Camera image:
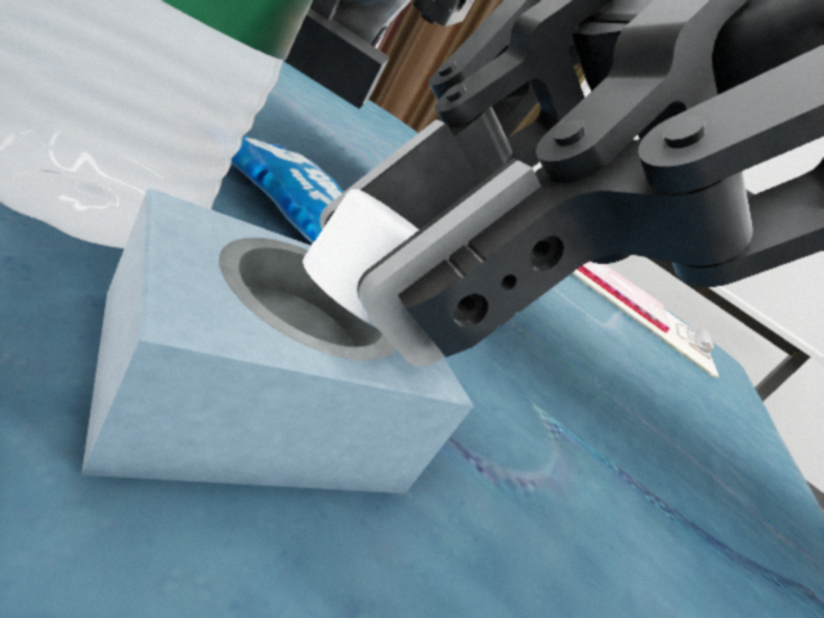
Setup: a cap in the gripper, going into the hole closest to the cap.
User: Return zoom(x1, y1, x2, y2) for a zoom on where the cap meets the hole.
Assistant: zoom(170, 110, 550, 490)
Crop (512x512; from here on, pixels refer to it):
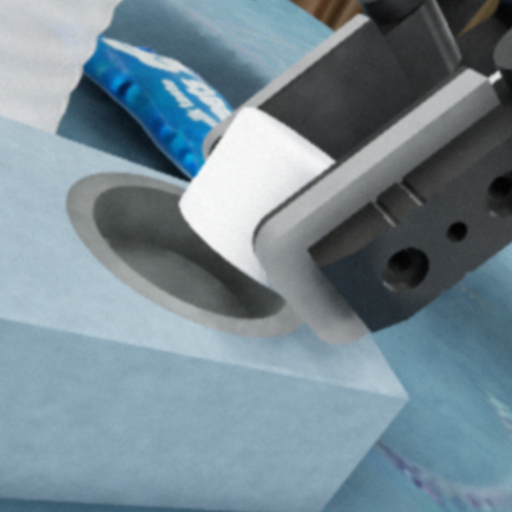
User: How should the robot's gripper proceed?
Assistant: Swing the cap's back end 6° left and 9° towards the camera, pivoting on its bottom. Move the cap 0.86 cm left. Then slide it straight in.
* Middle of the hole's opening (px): (196,247)
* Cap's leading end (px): (254,254)
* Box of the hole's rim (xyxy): [93, 185, 287, 319]
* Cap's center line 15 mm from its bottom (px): (310,181)
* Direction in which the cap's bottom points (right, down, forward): [-0.61, 0.77, 0.19]
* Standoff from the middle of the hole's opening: 0.47 cm
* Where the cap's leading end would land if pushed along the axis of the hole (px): (240,276)
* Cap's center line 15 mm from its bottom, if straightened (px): (300,178)
